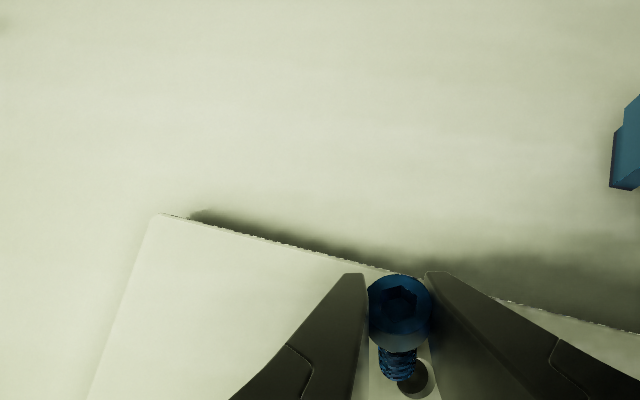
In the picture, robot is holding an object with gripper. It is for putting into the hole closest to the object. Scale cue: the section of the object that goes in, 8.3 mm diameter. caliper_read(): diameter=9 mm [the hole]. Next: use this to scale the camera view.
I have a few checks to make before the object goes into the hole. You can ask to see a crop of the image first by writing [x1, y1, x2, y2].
[310, 270, 440, 400]
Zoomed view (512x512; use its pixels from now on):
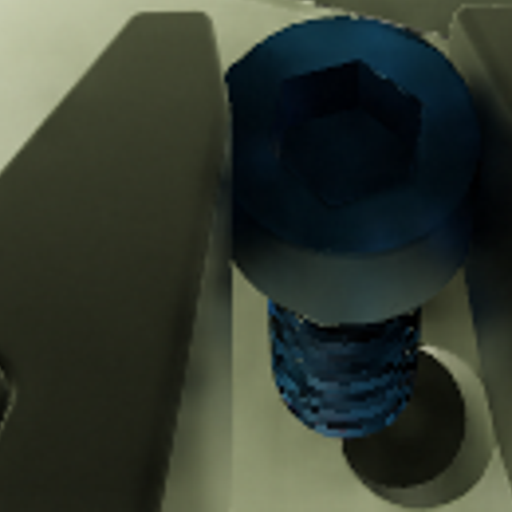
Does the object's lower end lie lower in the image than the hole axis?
No
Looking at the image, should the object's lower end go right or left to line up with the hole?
Right
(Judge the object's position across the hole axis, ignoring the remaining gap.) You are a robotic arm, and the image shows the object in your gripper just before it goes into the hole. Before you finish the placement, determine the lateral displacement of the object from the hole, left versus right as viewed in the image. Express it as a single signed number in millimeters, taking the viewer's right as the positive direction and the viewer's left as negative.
-4 mm
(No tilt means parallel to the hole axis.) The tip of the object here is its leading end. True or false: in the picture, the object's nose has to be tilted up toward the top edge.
True
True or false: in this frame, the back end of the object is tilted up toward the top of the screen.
True
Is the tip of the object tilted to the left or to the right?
The tip is tilted to the right.
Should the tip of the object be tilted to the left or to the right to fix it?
The tip should be tilted to the left.
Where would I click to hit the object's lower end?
(343, 367)
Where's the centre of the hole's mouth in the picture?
(417, 425)
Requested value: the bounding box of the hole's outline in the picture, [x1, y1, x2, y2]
[339, 345, 495, 506]
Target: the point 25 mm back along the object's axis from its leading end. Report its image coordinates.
(345, 160)
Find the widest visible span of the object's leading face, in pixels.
149 px
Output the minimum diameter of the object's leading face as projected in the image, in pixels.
137 px
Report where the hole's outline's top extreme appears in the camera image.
(413, 345)
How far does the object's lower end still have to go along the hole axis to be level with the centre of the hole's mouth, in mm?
Can't tell exactly when looking along the axis: probably 0 to 7 mm. A side view would settle it.
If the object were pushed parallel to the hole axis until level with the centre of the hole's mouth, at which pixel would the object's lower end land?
(339, 366)
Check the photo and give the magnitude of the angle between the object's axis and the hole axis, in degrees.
24°
